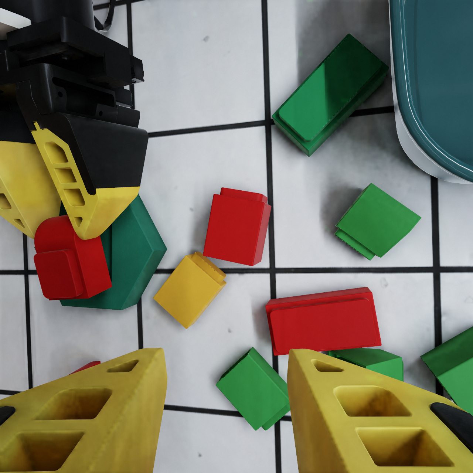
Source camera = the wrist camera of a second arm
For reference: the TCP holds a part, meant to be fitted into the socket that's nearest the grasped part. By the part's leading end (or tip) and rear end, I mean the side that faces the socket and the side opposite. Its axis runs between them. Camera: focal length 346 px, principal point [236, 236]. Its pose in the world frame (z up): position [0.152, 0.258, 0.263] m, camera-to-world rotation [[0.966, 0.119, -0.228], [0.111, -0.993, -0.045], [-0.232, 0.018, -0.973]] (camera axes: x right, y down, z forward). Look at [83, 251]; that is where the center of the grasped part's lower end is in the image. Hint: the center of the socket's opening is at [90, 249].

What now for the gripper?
Swing the part's rear end 9.9 deg toward the top of the picture and 8.8 deg nearer to the camera, pivoting on its leading end. Turn it 8.2 deg clockwise, as seen from its rear end. Move the part 1 mm toward the top of the picture and 13 mm further from the camera. Then slide it straight in.

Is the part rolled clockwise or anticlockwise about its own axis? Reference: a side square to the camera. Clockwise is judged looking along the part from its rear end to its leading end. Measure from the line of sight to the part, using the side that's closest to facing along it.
Clockwise

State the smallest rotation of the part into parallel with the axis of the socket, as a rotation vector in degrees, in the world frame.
[-11, 7, 0]

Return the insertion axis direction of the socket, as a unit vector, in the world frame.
[0.00, 0.00, -1.00]

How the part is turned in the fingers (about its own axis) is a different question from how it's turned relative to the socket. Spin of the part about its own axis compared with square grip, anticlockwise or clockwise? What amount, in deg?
6.3 deg anticlockwise

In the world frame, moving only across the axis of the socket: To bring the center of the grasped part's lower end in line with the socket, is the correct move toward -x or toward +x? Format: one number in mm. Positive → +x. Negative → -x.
-13

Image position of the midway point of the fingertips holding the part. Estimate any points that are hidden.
[68, 239]

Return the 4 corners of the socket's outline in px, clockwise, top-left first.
[70, 213], [112, 214], [111, 285], [70, 282]

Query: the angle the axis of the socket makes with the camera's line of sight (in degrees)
36.4

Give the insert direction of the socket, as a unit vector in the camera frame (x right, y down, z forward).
[0.23, -0.02, 0.97]

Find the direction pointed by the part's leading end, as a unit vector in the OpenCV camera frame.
[0.36, -0.20, 0.91]

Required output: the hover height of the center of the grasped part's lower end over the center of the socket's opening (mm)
25

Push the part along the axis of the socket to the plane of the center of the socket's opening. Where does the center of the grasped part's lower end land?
[108, 249]

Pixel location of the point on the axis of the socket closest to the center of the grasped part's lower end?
[64, 251]
